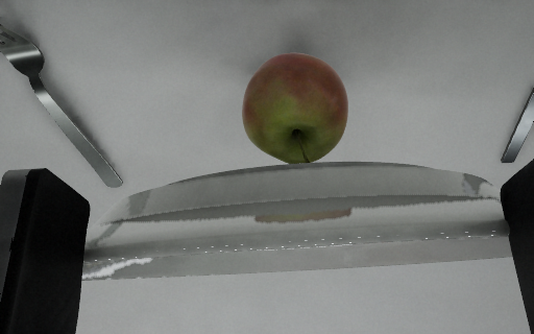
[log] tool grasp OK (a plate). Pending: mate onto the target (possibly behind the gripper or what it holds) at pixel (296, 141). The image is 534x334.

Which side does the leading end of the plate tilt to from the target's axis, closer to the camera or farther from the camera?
Closer

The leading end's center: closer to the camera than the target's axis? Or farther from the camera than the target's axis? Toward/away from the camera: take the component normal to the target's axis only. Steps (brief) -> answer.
Leading end at [295, 199], target at [296, 141]
Gap along the axis ≈ 62.5 mm
Pushed straight on, it lands at [289, 113]
Its miss has a component of 28.7 px closer to the camera
Scale that way ≈ 1.28 px/mm
Offset = 28.7 / 1.28 = 22.4 mm
So: Closer
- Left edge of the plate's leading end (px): [149, 209]
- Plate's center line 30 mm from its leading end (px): [300, 264]
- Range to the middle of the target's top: 27.5 cm
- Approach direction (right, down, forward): [-0.02, -0.73, 0.69]
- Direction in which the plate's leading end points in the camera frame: [-0.05, -0.97, 0.24]
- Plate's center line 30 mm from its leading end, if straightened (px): [299, 253]
